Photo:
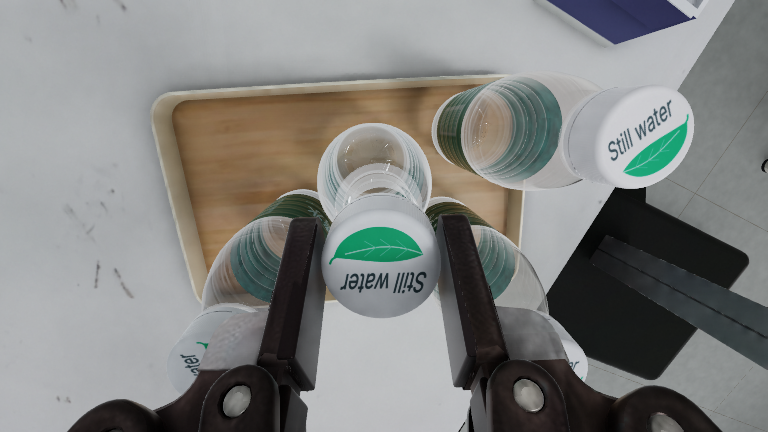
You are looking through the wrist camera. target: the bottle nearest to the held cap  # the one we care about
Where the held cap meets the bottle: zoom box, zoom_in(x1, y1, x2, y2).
zoom_in(250, 140, 430, 320)
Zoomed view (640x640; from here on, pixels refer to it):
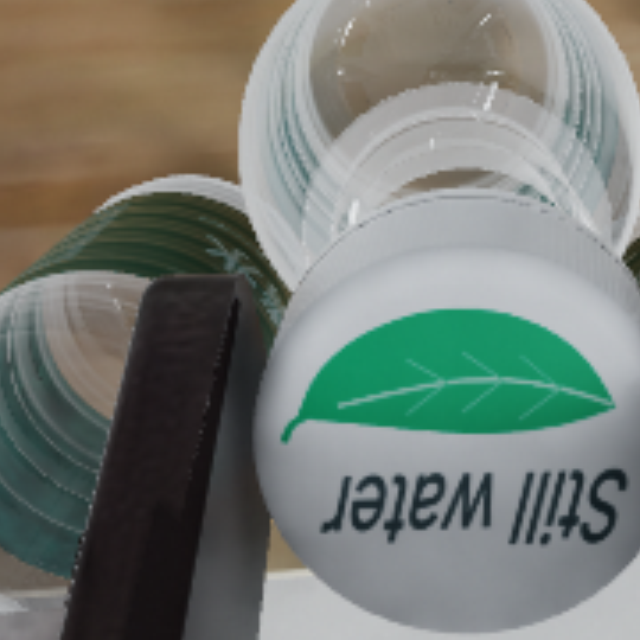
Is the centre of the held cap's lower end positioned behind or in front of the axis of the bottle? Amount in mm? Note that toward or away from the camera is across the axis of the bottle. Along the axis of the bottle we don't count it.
6 mm behind
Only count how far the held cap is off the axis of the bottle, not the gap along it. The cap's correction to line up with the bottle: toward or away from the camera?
Toward
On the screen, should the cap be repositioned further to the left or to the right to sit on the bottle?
It should be repositioned further to the right.
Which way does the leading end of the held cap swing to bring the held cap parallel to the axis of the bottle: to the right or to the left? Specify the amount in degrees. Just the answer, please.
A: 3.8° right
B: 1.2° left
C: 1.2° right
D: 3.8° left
D
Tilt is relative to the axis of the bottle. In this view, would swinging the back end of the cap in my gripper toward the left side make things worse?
Yes
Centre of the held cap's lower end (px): [468, 372]
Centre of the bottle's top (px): [466, 288]
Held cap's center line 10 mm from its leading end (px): [466, 421]
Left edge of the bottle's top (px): [323, 311]
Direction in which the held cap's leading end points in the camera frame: [0.01, -0.29, 0.96]
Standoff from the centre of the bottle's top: 5 mm
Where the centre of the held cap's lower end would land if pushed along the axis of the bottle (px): [465, 351]
